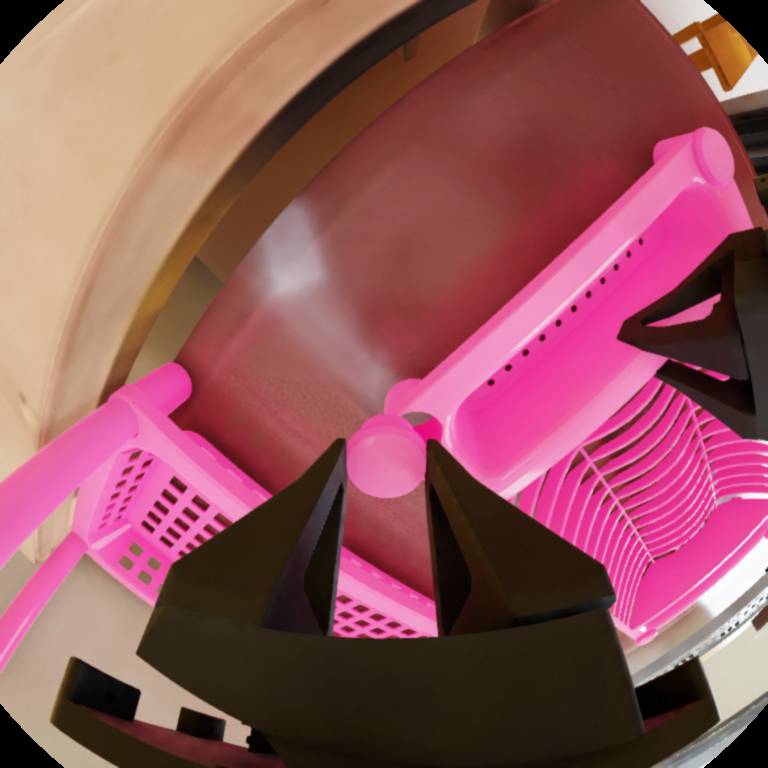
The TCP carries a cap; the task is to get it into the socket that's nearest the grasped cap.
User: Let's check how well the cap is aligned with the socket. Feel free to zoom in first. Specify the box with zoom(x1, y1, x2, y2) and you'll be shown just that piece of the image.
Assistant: zoom(310, 360, 480, 530)
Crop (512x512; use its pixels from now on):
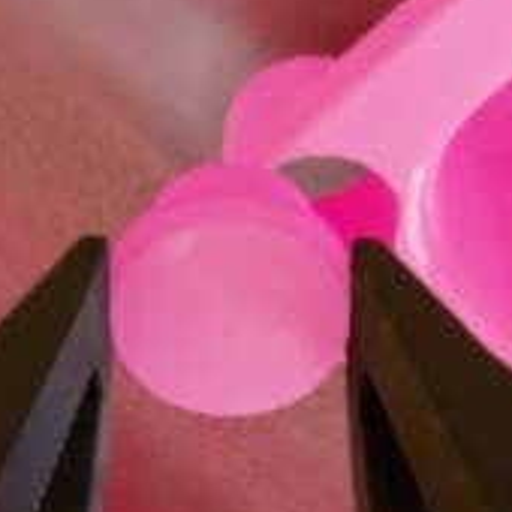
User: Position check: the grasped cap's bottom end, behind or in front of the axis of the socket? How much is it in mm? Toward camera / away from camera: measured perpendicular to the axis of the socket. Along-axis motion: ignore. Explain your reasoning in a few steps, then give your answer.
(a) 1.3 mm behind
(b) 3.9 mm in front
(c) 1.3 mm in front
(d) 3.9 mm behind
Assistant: Leading end at (232, 237), socket at (319, 233)
Gap along the axis ≈ 6.9 mm
Pushed straight in, it lands at (233, 211)
Its miss has a component of 24.4 px toward the viewer
Scale that way ≈ 6.32 px/mm
Offset = 24.4 / 6.32 = 3.9 mm
=> b
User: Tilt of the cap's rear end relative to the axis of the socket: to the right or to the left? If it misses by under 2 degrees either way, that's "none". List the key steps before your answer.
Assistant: Leading end at (232, 237)
20 mm back along its center line: (229, 325)
If it were straight, that would be at (227, 327)
The difference has a component of 2.1 px to the right
At about 8.84 px/mm, that's 2.1 / 8.84 = 0.2 mm
Its rear end leans asin(0.2 / 20) = 1° that way, so its leading end points to the left
=> none
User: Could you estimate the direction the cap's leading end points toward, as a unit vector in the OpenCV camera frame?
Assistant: [0.02, -0.36, 0.93]
